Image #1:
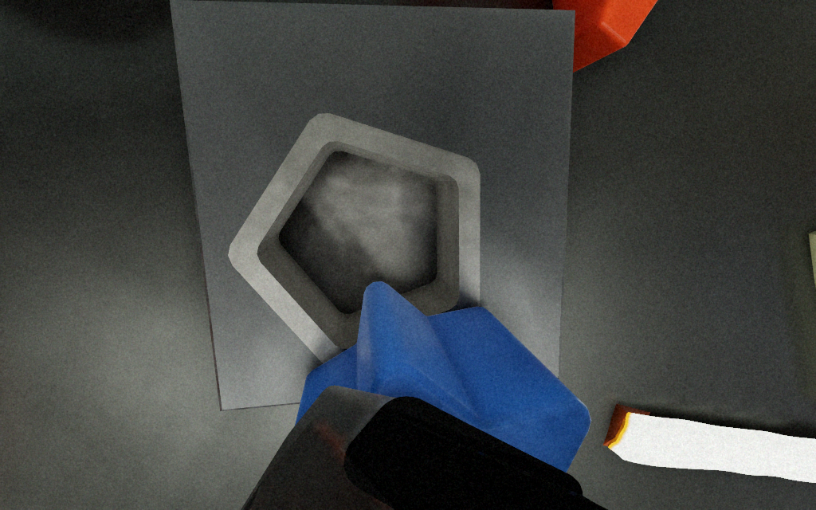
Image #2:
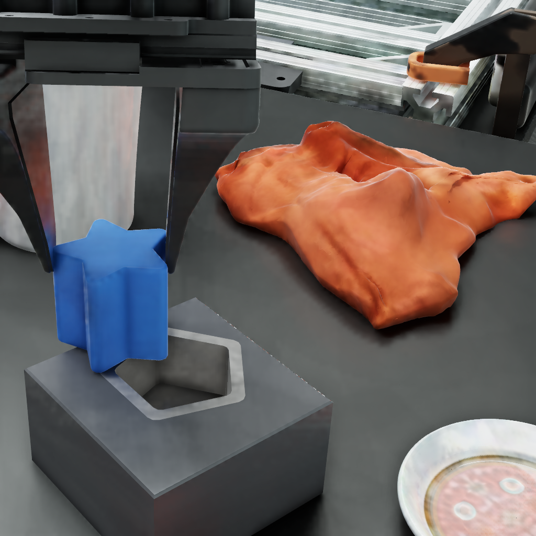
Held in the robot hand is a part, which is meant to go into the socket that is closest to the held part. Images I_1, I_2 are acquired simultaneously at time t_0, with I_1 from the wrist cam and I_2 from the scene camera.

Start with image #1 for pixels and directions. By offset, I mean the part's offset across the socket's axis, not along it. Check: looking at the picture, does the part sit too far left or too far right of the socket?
Too far right

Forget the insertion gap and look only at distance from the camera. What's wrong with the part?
Too far from the camera.
